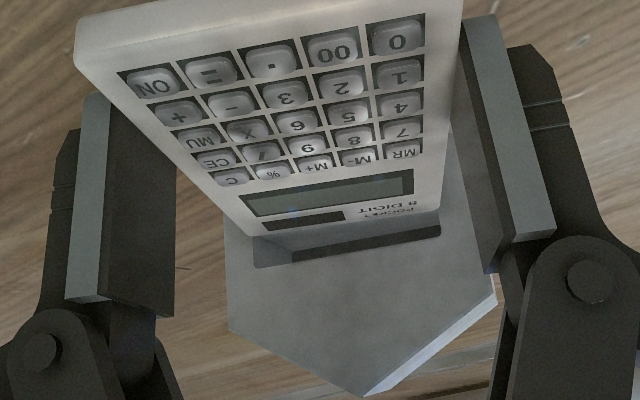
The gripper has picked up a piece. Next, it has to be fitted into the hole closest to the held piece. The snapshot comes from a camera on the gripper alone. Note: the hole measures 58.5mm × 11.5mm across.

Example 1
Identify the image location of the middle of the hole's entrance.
(340, 235)
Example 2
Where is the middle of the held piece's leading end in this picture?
(340, 212)
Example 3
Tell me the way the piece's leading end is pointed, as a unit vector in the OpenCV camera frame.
[0.17, 0.35, 0.92]
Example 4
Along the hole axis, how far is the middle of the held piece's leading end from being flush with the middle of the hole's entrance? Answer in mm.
7.8 mm
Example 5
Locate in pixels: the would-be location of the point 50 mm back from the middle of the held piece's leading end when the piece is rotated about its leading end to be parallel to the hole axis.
(263, 150)
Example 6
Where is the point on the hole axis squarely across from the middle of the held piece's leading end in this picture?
(332, 229)
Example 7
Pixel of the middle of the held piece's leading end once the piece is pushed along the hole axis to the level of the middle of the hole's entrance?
(348, 218)
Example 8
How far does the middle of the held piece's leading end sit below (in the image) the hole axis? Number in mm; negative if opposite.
-5.0
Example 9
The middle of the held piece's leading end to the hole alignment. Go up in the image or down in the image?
Down
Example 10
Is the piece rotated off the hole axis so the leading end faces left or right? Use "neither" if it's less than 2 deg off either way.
Left
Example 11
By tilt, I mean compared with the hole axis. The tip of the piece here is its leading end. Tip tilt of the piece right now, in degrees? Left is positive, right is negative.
+10°
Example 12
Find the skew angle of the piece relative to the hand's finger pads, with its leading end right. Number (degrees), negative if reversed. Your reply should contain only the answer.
0
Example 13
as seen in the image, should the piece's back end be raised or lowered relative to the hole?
it should be lowered.
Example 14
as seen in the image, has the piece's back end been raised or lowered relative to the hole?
it's been raised.
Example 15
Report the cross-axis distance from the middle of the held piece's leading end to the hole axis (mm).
5.6 mm
